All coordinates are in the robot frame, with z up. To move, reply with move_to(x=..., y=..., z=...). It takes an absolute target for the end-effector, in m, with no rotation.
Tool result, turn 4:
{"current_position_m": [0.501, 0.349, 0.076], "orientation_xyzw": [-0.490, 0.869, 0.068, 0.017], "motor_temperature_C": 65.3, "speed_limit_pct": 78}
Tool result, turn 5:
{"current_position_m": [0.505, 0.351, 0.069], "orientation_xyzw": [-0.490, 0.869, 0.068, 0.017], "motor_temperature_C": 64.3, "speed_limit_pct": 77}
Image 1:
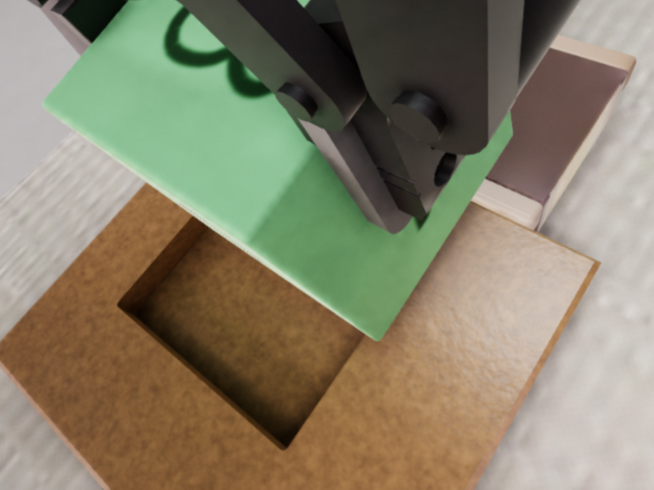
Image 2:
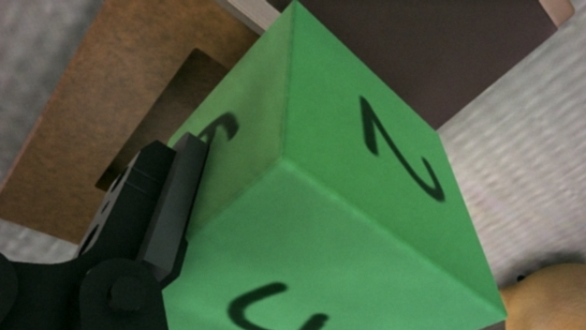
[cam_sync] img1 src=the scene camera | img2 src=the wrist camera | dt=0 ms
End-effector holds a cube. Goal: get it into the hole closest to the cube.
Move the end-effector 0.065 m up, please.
move_to(x=0.505, y=0.351, z=0.134)
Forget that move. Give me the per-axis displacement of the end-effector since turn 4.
[0.004, 0.002, -0.007]
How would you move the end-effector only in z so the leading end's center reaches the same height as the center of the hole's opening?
move_to(x=0.505, y=0.351, z=0.061)
